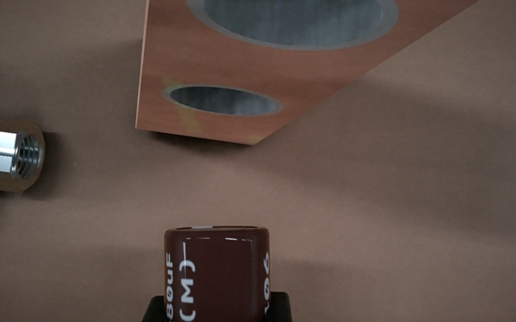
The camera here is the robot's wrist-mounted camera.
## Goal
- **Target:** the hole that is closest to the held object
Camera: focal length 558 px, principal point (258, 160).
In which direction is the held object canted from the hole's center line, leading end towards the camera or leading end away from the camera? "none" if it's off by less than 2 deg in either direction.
towards
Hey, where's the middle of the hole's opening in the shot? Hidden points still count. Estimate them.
(222, 101)
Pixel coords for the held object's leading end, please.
(216, 227)
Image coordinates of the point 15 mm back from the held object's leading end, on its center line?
(217, 282)
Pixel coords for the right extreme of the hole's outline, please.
(275, 108)
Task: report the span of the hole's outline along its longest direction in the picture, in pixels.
106 px
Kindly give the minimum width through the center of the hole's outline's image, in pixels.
25 px
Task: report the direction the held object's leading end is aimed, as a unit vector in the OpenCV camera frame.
[-0.02, -1.00, 0.07]
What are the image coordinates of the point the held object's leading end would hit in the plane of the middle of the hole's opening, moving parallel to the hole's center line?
(231, 102)
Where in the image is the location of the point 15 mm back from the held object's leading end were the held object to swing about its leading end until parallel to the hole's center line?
(210, 282)
